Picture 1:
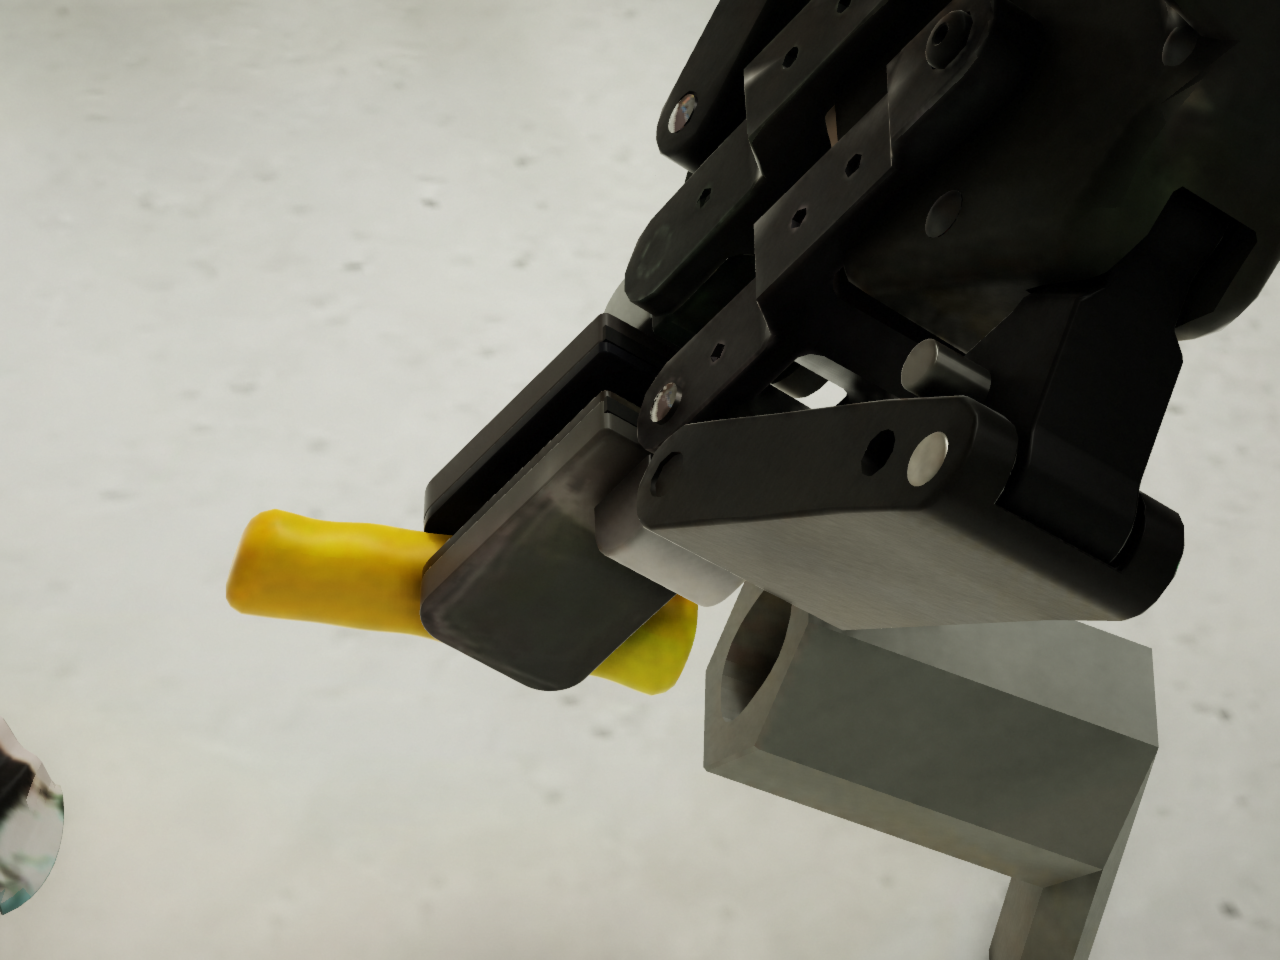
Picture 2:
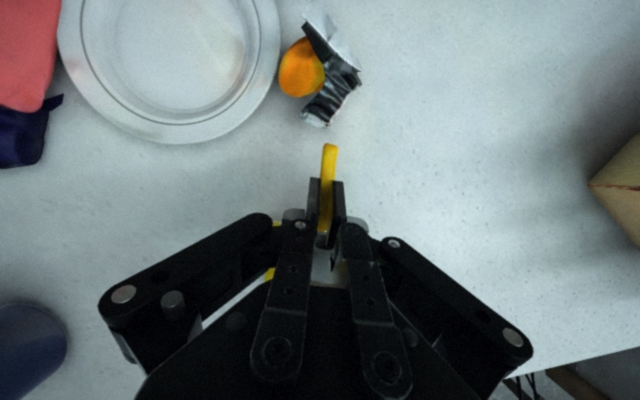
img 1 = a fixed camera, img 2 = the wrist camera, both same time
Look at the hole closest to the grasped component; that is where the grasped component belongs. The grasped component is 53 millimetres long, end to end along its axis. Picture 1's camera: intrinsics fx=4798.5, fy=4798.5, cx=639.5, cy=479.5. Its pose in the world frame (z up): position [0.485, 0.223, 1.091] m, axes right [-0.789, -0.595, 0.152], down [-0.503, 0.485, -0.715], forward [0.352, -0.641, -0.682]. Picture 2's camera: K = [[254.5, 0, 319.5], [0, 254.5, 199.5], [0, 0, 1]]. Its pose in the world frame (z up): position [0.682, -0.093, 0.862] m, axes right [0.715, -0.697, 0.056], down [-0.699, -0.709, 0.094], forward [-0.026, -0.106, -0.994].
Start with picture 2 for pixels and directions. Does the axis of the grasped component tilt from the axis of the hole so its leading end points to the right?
Yes
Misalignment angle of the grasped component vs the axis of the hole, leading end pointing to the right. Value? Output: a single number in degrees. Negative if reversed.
+3
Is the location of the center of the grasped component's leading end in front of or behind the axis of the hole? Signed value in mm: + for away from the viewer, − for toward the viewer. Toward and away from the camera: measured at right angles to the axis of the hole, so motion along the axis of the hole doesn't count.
-2.4
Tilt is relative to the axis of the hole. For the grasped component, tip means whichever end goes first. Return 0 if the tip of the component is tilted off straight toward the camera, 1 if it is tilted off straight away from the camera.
0
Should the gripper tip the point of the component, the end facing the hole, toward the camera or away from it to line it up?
Away from it
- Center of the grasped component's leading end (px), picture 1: (690, 642)
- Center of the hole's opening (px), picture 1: (755, 647)
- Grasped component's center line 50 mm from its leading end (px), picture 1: (262, 560)
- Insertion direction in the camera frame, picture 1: [0.90, 0.33, 0.28]
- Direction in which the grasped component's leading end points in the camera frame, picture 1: [0.96, 0.19, 0.20]
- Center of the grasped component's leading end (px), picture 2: (318, 229)
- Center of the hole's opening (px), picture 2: (323, 241)
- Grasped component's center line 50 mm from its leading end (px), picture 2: (331, 149)
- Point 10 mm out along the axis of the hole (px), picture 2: (326, 228)
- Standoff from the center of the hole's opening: 9.2 mm
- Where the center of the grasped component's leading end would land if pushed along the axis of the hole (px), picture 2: (315, 242)
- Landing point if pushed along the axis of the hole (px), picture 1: (762, 668)
